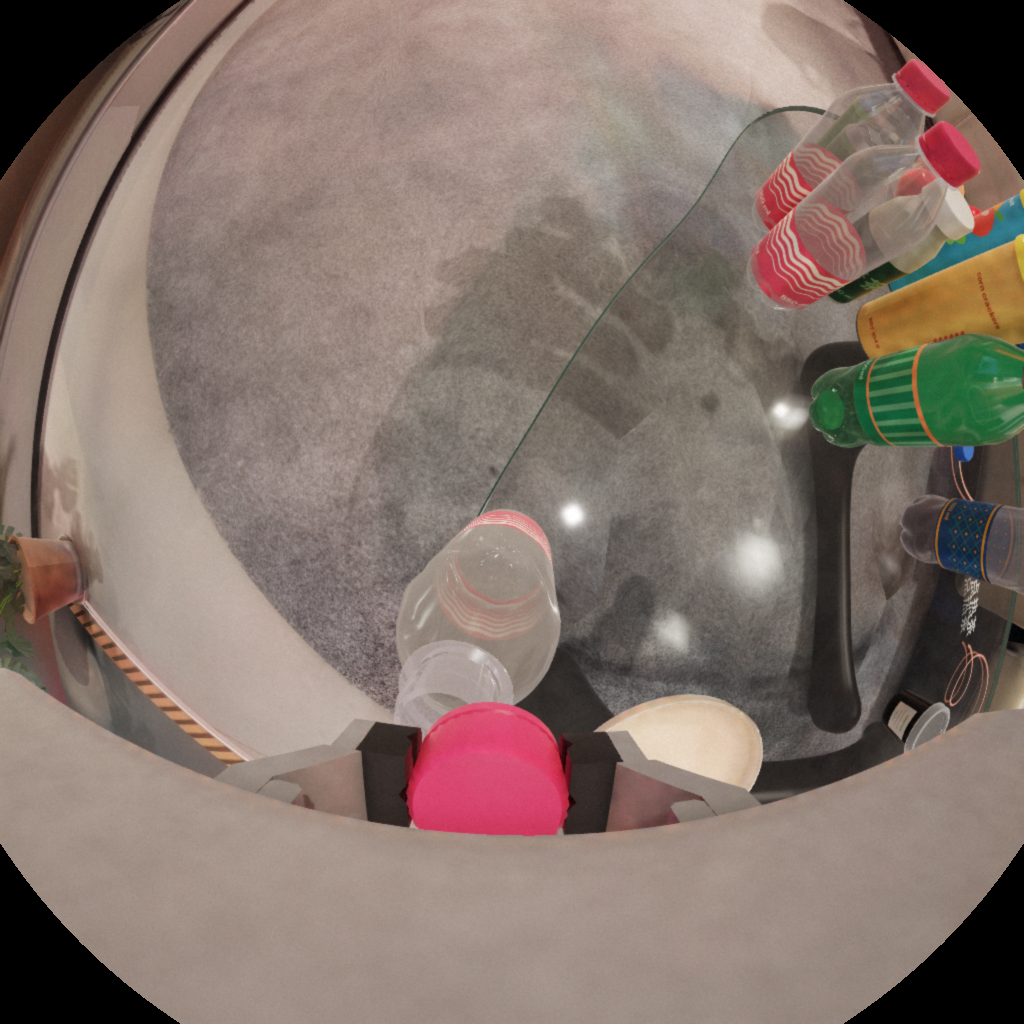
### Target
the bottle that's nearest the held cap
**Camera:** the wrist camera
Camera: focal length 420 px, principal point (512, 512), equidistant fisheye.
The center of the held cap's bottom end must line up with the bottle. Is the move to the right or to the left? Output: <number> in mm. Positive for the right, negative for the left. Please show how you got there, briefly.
Leading end at (489, 763), bottle at (442, 728)
Gap along the axis ≈ 11.0 mm
Pushed straight on, it lands at (494, 735)
Its miss has a component of 52.2 px to the right
Scale that way ≈ 4.11 px/mm
Offset = 52.2 / 4.11 = 12.7 mm
Answer: -12.7
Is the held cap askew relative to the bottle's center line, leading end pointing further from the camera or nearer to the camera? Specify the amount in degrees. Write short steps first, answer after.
Leading end at (489, 763)
10 mm back along its center line: (488, 787)
If it were straight, that would be at (485, 793)
The difference has a component of 6.5 px nearer to the camera
At about 3.3 px/mm, that's 6.5 / 3.3 = 2.0 mm
Its back end leans asin(2.0 / 10) = 12° that way, so its leading end points further from the camera
Answer: 12° further
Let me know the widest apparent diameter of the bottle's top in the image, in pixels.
103
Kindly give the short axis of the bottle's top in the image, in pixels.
77
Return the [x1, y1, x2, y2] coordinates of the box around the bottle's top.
[392, 685, 493, 766]
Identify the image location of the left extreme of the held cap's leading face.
(421, 746)
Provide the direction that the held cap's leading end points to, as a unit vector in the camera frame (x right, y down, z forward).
[-0.02, 0.07, 1.00]
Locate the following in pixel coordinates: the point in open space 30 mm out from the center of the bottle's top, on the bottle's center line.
(411, 814)
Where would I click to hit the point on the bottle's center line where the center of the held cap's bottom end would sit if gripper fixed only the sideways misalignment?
(432, 756)
